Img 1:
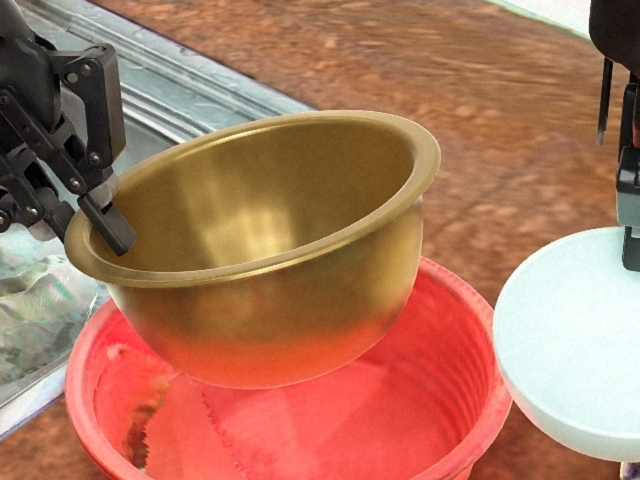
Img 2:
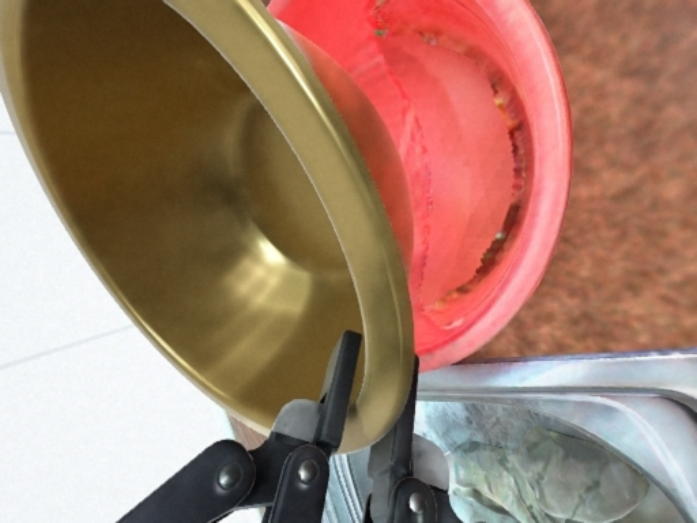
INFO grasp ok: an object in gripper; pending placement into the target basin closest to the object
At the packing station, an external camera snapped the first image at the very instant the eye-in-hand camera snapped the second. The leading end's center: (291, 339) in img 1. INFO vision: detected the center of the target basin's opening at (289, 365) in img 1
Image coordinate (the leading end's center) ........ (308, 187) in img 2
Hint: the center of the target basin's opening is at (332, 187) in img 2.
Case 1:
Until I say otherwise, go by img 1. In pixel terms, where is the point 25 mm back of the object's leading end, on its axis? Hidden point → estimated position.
(279, 297)
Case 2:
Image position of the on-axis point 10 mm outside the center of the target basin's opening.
(288, 350)
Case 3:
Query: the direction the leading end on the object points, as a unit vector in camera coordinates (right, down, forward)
[0.23, 0.89, 0.40]
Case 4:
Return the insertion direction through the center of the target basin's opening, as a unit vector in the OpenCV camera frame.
[0.03, 0.80, 0.60]
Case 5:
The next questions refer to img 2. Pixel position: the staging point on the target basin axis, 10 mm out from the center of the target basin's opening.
(320, 188)
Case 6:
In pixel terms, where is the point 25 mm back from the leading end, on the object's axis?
(278, 203)
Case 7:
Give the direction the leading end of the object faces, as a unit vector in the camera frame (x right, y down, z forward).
[0.54, -0.49, 0.69]
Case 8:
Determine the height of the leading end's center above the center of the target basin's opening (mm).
18
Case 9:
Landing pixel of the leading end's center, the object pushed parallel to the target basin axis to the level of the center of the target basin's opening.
(331, 185)
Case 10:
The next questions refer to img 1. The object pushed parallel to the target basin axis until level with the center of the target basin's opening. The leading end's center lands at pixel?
(292, 365)
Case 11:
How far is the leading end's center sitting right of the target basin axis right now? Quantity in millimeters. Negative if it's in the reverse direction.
1
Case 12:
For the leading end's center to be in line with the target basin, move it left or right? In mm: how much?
1 mm left
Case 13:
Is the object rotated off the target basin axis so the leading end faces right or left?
Right
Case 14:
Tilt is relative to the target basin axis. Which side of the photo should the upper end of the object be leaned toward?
The right.
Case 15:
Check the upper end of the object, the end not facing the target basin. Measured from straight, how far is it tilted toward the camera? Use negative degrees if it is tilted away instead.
-13.1°
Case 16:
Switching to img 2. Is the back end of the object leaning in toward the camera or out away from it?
toward
